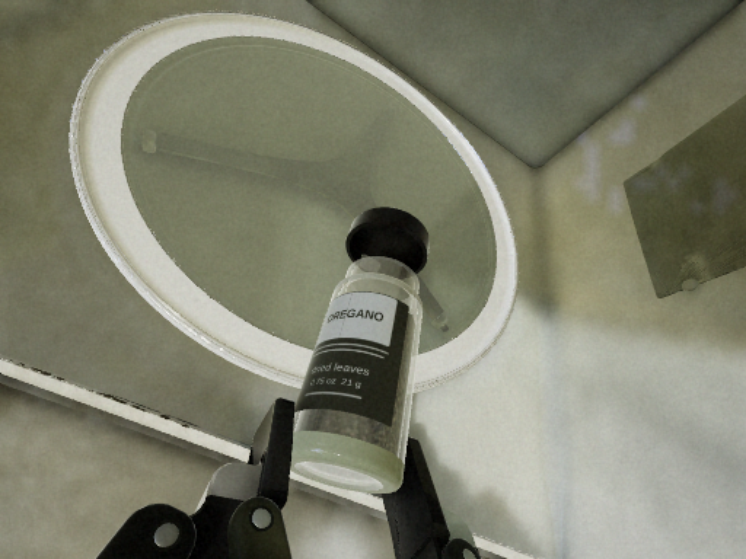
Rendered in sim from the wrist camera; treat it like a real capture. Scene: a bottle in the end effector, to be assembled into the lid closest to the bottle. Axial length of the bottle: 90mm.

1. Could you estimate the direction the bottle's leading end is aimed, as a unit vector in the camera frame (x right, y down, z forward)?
[0.19, -0.74, 0.64]

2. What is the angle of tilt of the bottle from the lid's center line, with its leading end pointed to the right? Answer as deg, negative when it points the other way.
-1

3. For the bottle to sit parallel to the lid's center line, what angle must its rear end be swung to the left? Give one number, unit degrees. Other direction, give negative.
1

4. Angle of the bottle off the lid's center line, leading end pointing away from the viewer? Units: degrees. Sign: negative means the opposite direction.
2

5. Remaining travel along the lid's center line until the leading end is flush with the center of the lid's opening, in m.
0.0182 m

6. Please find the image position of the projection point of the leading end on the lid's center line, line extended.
(378, 278)

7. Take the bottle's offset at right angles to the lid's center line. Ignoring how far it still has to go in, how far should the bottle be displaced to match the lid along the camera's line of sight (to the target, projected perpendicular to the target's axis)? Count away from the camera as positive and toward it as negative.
-2.1 mm

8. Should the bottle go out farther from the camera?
No

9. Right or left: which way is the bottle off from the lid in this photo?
It's off to the right.

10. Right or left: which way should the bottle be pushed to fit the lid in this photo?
It should be pushed to the left.

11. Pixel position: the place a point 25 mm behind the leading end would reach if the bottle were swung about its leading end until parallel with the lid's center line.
(371, 323)

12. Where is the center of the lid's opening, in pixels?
(385, 253)

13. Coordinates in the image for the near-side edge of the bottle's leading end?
(389, 257)

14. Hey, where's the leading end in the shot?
(382, 282)

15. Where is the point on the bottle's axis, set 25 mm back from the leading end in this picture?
(373, 322)

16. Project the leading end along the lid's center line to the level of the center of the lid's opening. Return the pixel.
(389, 256)
